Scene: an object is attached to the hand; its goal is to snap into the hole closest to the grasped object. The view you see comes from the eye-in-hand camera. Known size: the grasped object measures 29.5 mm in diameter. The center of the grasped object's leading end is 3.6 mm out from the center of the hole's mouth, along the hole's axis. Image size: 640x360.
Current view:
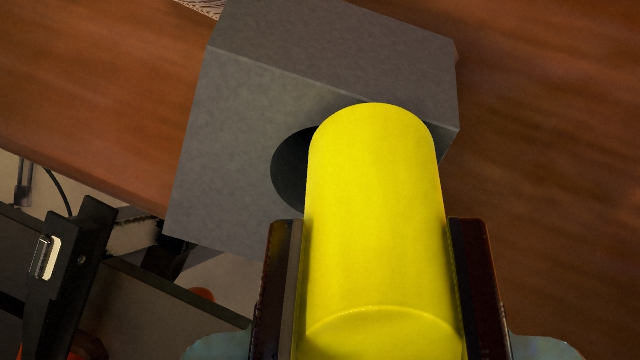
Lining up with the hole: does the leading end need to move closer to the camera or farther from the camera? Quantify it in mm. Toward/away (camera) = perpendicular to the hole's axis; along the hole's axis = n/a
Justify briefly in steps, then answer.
Leading end at [371, 154], hole at [332, 176]
Gap along the axis ≈ 3.6 mm
Pushed straight in, it lands at [372, 144]
Its miss has a component of 35.7 px closer to the camera
Scale that way ≈ 3.16 px/mm
Offset = 35.7 / 3.16 = 11.3 mm
Answer: 11.3 mm farther
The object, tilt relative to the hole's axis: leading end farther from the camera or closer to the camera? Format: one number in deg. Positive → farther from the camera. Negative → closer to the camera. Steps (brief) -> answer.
If it were straight, the object would be seen about 39° from end-on
It's seen about 38° from end-on
Its tail end leans 39 - 38 = 1° closer to the camera, so its leading end points farther from the camera
Answer: 1
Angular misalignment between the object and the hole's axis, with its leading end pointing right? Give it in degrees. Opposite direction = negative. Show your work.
Leading end at [371, 154]
50 mm back along its center line: [379, 325]
If it were straight, that would be at [357, 327]
The difference has a component of 21.5 px right
At about 5.59 px/mm, that's 21.5 / 5.59 = 3.8 mm
Its tail end leans asin(3.8 / 50) = 4° that way, so its leading end points left
Answer: -4
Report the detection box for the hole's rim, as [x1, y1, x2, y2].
[269, 125, 395, 221]
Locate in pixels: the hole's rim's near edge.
[337, 125]
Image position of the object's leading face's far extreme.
[364, 201]
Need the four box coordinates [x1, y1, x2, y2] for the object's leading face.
[309, 101, 434, 200]
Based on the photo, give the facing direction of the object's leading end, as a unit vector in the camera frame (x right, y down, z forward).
[0.03, -0.64, 0.77]
